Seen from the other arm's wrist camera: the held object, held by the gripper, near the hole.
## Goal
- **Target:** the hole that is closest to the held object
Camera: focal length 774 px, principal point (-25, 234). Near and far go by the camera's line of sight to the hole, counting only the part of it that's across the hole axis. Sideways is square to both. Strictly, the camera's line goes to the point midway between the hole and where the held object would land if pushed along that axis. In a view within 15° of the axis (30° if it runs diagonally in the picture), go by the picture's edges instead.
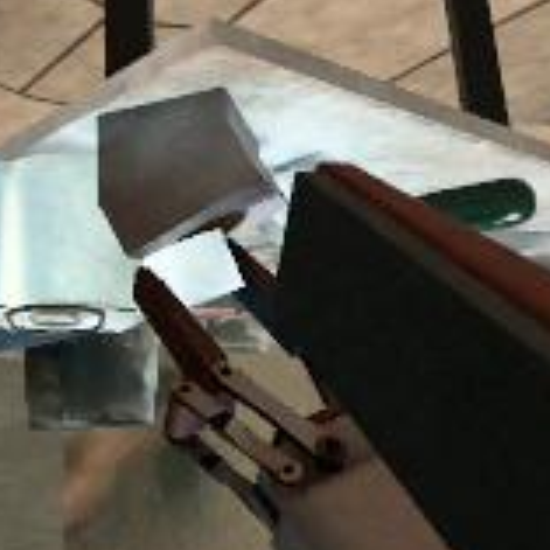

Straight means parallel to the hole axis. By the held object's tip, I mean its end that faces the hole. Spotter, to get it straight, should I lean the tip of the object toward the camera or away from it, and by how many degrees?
Away from the camera, 9°
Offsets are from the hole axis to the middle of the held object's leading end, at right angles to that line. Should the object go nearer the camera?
No
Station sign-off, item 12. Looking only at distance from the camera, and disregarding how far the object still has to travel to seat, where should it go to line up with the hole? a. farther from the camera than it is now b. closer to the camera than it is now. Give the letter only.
a
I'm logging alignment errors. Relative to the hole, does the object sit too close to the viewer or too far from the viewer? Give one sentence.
It sits too close to the viewer.
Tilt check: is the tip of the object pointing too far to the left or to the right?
right
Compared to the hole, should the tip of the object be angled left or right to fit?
Left.
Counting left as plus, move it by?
-11.9 mm
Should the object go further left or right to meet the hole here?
right
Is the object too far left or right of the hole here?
left
